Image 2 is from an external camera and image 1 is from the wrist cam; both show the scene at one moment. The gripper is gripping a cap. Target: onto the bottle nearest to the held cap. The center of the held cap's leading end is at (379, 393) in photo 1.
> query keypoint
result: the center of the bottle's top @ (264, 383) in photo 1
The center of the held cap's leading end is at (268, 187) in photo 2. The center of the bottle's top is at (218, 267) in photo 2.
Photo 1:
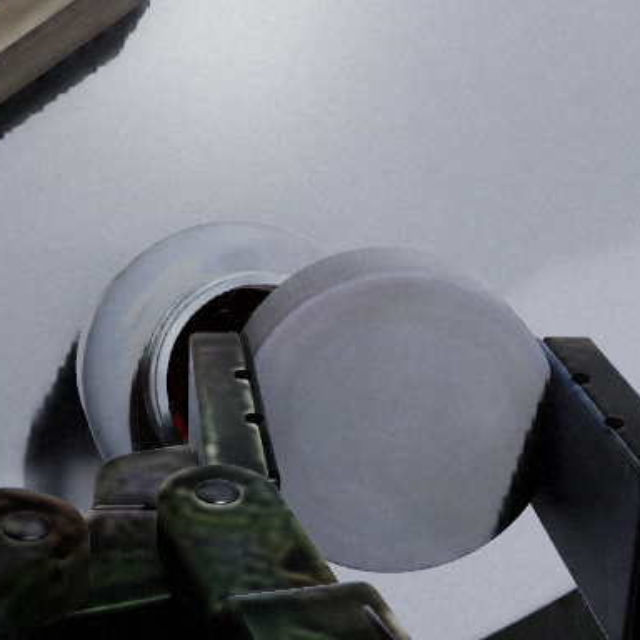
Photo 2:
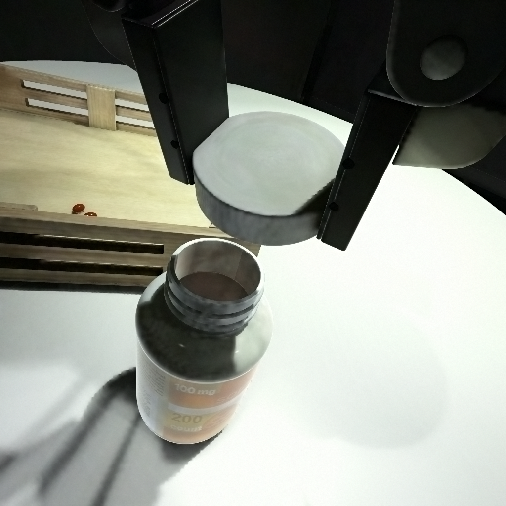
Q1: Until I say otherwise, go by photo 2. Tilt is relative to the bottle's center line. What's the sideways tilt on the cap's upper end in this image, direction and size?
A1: Left, 9°
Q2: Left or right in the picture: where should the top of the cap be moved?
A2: Right
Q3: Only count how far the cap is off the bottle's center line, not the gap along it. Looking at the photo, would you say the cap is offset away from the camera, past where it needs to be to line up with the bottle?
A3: No
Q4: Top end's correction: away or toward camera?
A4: away
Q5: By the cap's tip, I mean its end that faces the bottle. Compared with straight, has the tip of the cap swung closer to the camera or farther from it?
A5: farther
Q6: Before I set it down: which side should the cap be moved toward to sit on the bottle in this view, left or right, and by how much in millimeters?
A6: Left, 8.4 millimeters
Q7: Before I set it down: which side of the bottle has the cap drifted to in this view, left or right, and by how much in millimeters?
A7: Right, 8.4 millimeters
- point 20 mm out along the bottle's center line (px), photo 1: (287, 389)
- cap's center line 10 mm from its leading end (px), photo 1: (395, 425)
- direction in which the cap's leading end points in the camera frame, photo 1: [0.01, -0.21, 0.98]
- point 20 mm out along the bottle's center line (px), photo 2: (229, 222)
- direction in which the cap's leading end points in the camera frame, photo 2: [-0.04, 0.56, 0.83]
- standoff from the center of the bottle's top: 0.0365 m
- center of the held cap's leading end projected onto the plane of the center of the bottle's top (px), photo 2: (240, 278)
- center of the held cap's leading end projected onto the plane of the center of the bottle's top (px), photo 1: (320, 381)
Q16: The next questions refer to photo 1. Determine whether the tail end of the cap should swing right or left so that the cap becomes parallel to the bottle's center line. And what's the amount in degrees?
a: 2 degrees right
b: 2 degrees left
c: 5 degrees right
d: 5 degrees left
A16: a
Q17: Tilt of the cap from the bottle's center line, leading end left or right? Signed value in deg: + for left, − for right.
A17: -2
